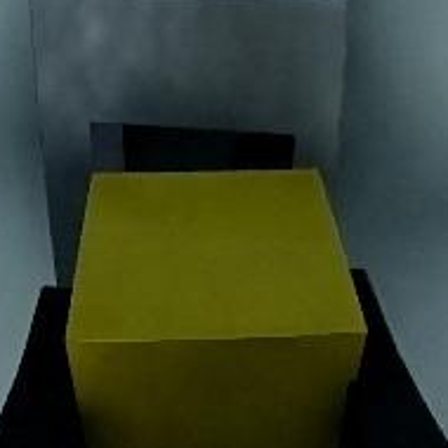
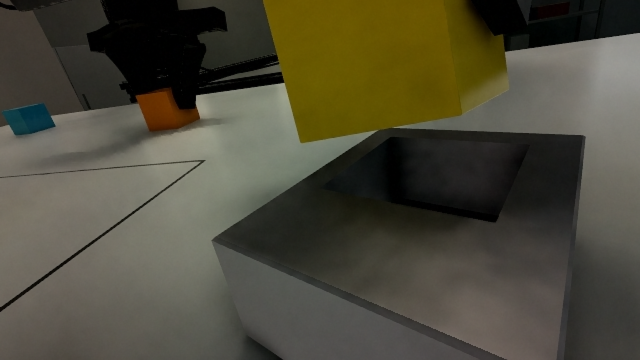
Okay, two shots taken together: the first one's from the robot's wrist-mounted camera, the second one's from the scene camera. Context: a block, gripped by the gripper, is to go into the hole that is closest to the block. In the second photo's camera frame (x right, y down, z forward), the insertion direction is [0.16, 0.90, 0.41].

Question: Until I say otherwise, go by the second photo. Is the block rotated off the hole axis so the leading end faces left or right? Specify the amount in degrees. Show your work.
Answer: Leading end at (405, 116)
20 mm back along its center line: (390, 36)
If it were straight, that would be at (401, 32)
The difference has a component of 11.8 px left
At about 4.35 px/mm, that's 11.8 / 4.35 = 2.7 mm
Its back end leans asin(2.7 / 20) = 8° that way, so its leading end points right
So: right, 8°
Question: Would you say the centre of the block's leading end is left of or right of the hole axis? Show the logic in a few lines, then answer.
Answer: Leading end at (405, 116), hole at (426, 166)
Gap along the axis ≈ 13.1 mm
Pushed straight in, it lands at (408, 163)
Its miss has a component of 18.1 px left
Scale that way ≈ 3.88 px/mm
Offset = 18.1 / 3.88 = 4.7 mm
So: left
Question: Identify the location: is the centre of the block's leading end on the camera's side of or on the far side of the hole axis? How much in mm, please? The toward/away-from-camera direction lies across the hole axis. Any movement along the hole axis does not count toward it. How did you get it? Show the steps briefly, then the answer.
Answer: The second photo: leading end at (405, 116), hole at (426, 166)
The first photo: leading end at (205, 258), hole at (189, 219)
Let g be the gap along the axis, d the offset away from the second photo's camera, and s the offset to the right in the second photo
s ≈ -4.7 mm
In the second photo it looks 13.0 mm out along the axis: 0.92 g + 0.4 d + 0.01 s = 13.0
In the first photo it looks 5.2 mm across the axis (right is positive): 0.64 d - 0.77 s = 5.2
Solving: g = 13.1 mm, d = 2.5 mm
So: far side, 2.5 mm
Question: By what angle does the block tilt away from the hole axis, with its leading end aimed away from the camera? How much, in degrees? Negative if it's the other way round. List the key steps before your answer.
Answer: If it were straight, the block would be seen about 75° from end-on
It's seen about 86° from end-on
Its back end leans 86 - 75 = 11° away from the camera, so its leading end points towards the camera
So: -11
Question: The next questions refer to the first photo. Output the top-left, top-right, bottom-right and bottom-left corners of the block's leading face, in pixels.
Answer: (91, 172), (317, 167), (299, 327), (109, 332)
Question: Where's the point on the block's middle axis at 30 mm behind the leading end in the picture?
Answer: (212, 378)
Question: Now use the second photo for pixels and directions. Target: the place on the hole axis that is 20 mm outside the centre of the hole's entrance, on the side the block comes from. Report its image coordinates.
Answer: (424, 89)
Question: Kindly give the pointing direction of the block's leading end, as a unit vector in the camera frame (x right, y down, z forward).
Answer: [0.24, 0.95, 0.20]
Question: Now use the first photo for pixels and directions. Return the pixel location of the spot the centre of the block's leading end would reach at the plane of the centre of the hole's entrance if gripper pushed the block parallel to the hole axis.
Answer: (215, 223)
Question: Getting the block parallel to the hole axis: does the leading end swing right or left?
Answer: right
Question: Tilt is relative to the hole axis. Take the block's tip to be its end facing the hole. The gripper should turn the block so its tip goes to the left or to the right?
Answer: So the tip goes to the right.
